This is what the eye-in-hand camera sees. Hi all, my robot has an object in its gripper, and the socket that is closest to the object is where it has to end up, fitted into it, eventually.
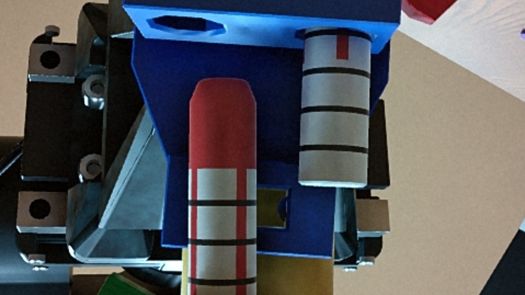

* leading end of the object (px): (223, 80)
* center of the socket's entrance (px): (187, 25)
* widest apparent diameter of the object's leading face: 57 px
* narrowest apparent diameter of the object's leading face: 8 px
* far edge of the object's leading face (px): (222, 84)
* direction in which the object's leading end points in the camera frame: [0.00, -1.00, 0.09]
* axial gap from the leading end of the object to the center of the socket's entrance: 7.2 mm
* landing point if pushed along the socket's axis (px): (226, 28)
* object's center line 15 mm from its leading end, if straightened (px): (216, 191)
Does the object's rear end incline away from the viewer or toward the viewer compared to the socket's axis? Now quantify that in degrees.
away, 1°
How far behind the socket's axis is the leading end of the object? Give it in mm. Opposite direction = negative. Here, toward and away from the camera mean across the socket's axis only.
0.2
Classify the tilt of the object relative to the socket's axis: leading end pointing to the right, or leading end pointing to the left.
left
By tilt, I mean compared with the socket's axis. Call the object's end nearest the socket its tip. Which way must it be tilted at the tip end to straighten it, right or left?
right
